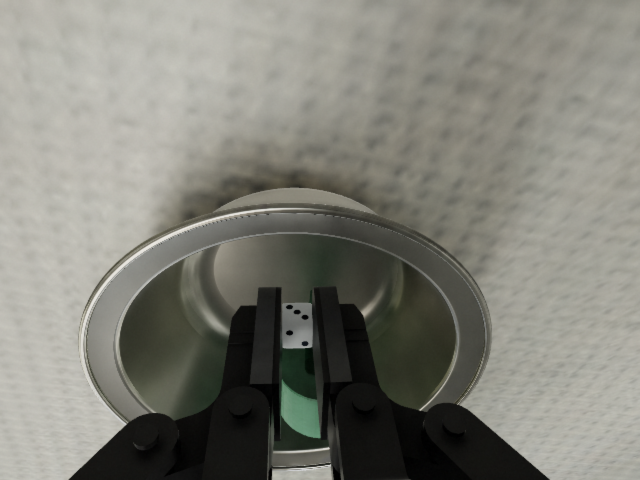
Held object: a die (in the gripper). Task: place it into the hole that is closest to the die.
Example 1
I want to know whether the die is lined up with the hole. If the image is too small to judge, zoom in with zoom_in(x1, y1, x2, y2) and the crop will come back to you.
zoom_in(200, 260, 370, 430)
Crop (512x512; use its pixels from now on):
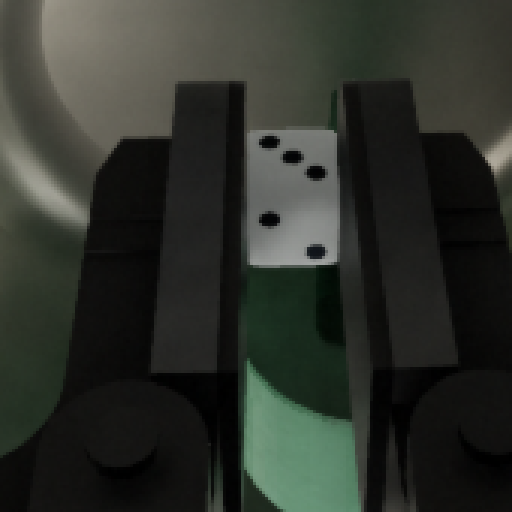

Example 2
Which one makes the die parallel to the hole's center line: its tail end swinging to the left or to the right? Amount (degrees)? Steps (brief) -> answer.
Leading end at (292, 235)
10 mm back along its center line: (292, 165)
If it were straight, that would be at (292, 170)
The difference has a component of 0.2 px to the right
At about 9.74 px/mm, that's 0.2 / 9.74 = 0.0 mm
Its tail end leans asin(0.0 / 10) = 0° that way
Final answer: 0°

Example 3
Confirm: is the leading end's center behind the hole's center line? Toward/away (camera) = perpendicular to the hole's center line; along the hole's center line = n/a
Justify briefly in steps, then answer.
Leading end at (292, 235), hole at (370, 299)
Gap along the axis ≈ 14.1 mm
Pushed straight in, it lands at (292, 318)
Its miss has a component of 20.6 px toward the viewer
Scale that way ≈ 7.19 px/mm
Offset = 20.6 / 7.19 = 2.9 mm
Final answer: no

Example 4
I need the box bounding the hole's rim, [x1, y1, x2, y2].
[314, 255, 429, 346]

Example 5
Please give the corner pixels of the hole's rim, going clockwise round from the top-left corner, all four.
(314, 257), (420, 255), (429, 343), (317, 346)

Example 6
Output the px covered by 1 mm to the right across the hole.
8.7

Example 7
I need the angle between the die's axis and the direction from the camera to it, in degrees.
44°
